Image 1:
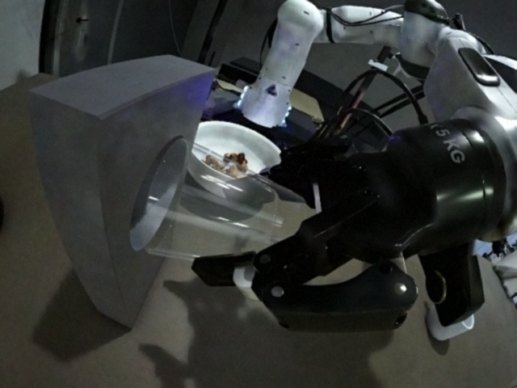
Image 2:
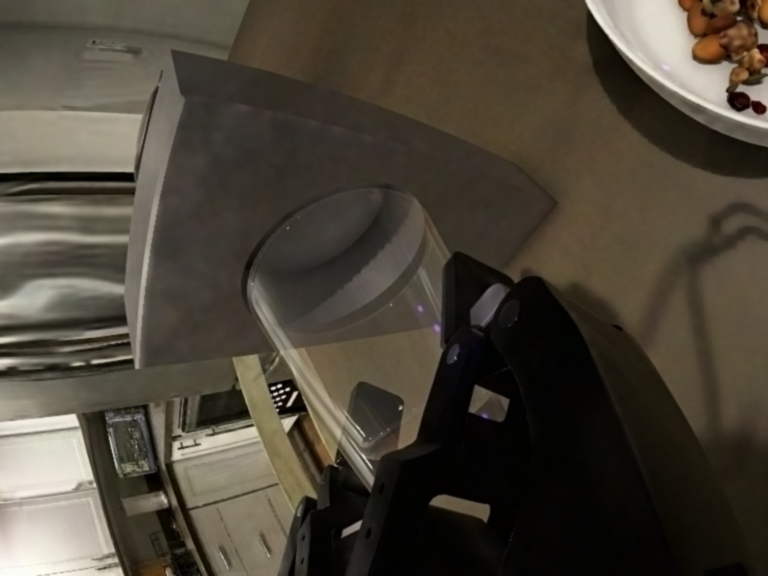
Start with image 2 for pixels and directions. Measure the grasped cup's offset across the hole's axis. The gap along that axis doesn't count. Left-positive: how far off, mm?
-0.6 mm

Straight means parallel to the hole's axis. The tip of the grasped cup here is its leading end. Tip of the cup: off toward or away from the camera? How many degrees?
Away, 5°
